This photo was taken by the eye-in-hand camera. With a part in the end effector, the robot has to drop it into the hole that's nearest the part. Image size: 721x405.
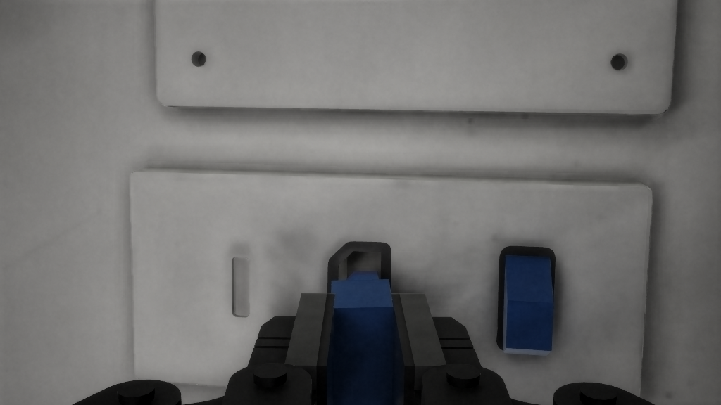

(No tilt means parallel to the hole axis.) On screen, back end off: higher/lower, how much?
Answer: Lower, 4.7°

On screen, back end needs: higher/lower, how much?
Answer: Higher, 4.7°

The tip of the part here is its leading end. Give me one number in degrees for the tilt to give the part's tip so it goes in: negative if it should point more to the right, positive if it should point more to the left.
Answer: -10.2°

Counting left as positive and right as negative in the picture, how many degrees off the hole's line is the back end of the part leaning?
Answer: -10.2°

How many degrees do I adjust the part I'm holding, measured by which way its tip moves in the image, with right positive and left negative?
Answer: 10.2°

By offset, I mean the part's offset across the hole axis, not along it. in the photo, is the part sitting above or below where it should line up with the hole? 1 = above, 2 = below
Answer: 2

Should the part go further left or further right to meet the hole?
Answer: left

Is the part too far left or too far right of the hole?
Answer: right

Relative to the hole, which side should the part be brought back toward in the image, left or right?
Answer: Left
